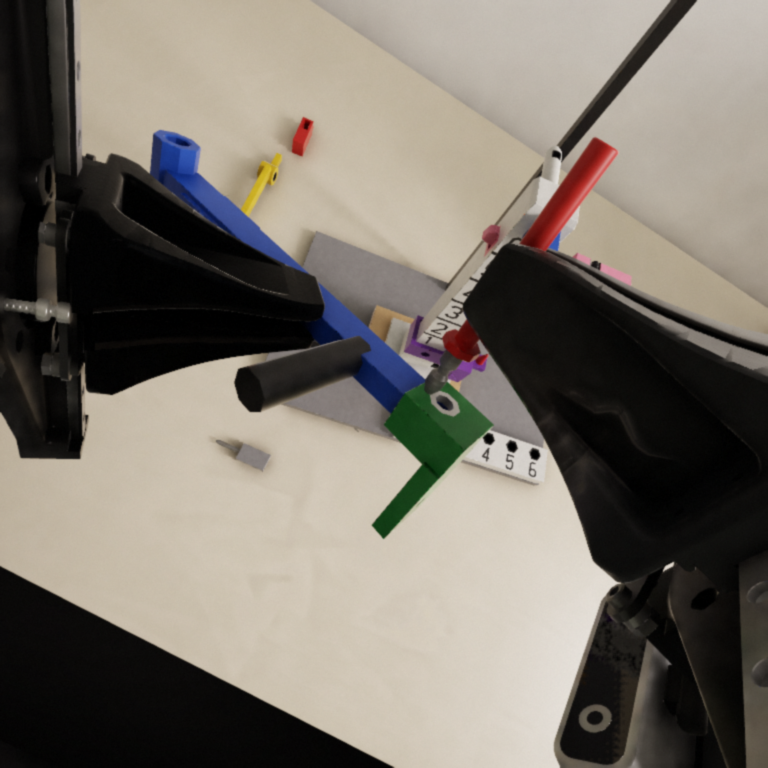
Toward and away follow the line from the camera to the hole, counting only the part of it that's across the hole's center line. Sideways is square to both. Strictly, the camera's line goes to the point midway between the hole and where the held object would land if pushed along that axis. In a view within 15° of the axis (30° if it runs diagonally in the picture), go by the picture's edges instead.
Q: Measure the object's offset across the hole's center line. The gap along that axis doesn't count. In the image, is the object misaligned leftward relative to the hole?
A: Yes

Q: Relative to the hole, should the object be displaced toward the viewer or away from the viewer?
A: Away from the viewer

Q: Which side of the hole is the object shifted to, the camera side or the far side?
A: The camera side, 4.9 mm.
